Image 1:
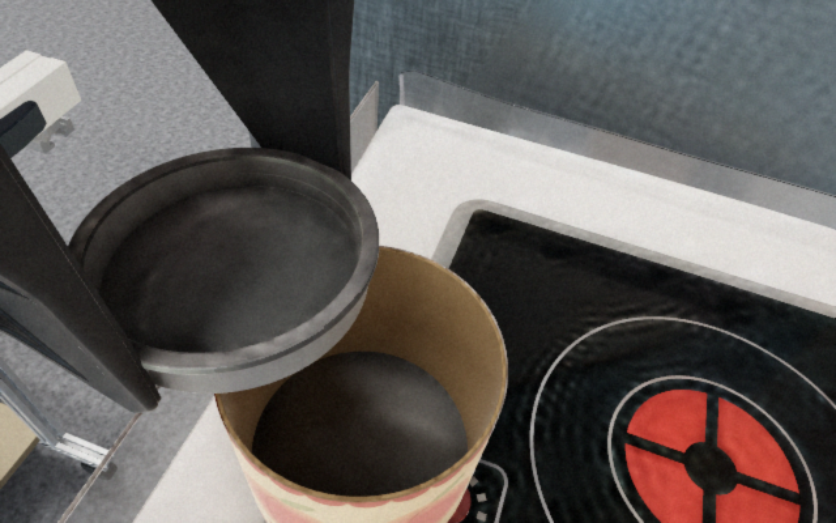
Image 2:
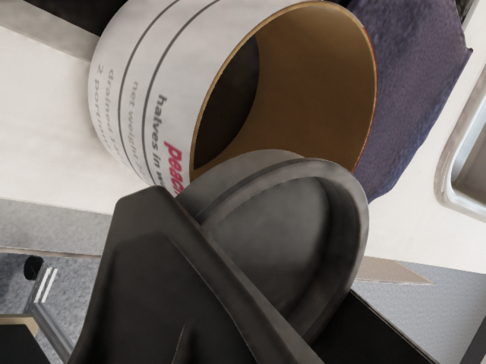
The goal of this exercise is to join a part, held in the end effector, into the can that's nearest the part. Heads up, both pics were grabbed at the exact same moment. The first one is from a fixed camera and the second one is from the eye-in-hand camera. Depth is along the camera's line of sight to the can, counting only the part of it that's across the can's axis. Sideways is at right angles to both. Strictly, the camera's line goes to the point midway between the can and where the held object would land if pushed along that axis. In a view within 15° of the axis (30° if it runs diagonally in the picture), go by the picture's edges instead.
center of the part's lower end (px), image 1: (236, 277)
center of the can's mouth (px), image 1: (363, 354)
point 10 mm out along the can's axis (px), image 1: (364, 329)
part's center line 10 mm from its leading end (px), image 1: (228, 247)
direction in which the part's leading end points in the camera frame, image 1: [-0.04, 0.68, 0.73]
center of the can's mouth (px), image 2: (295, 136)
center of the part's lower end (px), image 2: (237, 263)
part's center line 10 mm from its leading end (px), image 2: (263, 287)
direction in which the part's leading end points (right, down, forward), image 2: [-0.60, -0.43, 0.67]
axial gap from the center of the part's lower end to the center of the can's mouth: 4.3 mm
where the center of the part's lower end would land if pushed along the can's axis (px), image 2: (226, 255)
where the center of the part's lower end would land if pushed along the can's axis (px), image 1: (239, 289)
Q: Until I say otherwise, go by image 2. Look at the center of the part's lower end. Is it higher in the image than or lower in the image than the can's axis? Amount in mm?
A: 34.2 mm lower
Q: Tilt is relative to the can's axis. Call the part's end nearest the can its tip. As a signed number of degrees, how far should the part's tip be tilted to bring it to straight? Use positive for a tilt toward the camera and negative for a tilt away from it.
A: +2°
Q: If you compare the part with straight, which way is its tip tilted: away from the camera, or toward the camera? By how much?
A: Away from the camera, 2 degrees
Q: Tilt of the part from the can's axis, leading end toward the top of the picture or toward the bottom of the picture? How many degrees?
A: 4 degrees up
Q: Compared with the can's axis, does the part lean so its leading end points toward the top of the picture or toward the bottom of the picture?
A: up
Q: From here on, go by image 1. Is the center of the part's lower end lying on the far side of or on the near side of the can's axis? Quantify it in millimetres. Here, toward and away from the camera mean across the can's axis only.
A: 22.5 mm to the far side
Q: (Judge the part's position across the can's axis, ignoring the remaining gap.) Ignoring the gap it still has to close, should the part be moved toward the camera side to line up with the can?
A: Yes
